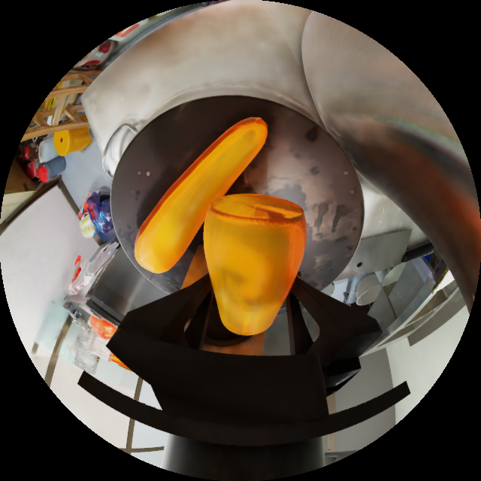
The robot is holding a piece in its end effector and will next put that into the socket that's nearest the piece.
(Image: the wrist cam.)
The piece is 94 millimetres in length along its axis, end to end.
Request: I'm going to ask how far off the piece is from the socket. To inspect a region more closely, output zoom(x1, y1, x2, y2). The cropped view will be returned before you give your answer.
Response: zoom(150, 160, 360, 370)
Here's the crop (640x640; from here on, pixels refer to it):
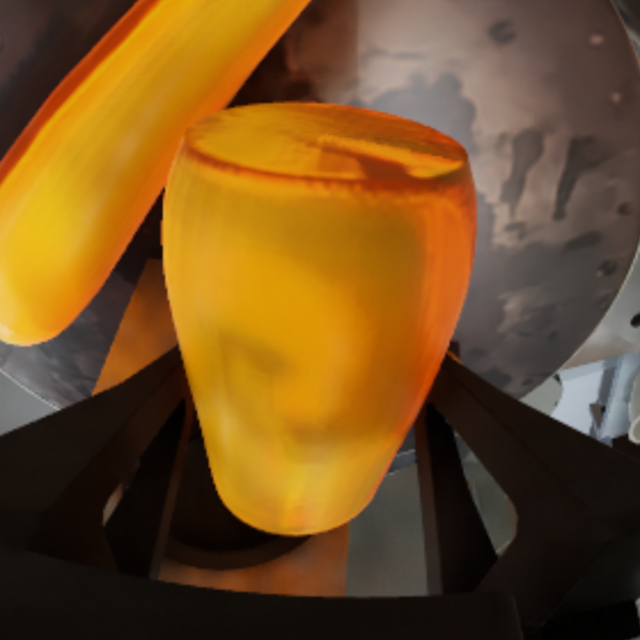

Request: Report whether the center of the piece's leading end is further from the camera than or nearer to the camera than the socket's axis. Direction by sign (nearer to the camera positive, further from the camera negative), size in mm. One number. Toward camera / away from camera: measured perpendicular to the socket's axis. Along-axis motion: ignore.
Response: 1.0

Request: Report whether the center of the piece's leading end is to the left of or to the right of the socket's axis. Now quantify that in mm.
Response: right, 19.3 mm

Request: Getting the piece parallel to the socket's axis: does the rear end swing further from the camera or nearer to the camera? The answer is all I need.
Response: nearer

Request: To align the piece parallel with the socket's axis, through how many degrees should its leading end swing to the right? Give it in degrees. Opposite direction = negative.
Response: 1.5

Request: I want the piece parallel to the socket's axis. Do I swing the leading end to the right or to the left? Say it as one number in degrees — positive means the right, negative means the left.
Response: 1.5
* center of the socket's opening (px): (228, 476)
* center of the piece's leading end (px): (297, 472)
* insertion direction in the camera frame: [-0.01, 0.76, 0.65]
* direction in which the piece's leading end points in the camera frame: [-0.04, 0.87, 0.49]
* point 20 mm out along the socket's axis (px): (224, 445)
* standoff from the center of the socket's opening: 5.0 mm
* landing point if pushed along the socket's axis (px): (296, 479)
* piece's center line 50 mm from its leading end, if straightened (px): (310, 368)
